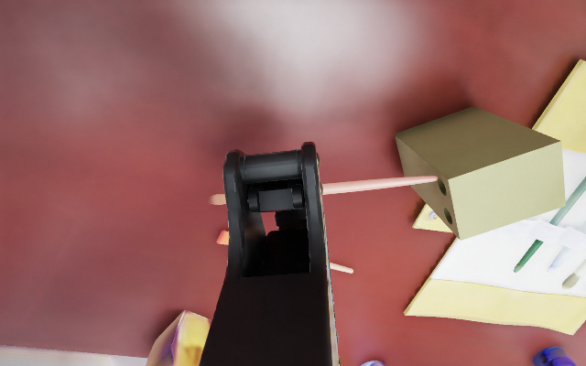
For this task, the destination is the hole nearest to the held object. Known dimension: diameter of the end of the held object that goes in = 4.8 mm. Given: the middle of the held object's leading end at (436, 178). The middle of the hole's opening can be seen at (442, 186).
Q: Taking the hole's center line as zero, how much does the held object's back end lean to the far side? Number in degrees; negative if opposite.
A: 0

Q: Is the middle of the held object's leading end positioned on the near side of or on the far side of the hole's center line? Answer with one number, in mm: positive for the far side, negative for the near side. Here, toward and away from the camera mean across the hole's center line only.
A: -2.2

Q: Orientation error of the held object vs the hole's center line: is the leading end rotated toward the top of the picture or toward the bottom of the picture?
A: Down

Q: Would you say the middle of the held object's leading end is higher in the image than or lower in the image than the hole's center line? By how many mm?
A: 4.5 mm higher

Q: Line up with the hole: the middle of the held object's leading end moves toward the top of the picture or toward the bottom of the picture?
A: Down

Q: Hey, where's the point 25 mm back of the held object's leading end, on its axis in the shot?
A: (381, 183)

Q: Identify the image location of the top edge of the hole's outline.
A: (438, 177)

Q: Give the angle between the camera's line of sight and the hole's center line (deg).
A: 74

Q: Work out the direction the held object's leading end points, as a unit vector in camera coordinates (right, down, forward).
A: [0.99, -0.10, -0.09]

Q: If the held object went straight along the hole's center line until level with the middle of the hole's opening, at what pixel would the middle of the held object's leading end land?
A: (439, 177)
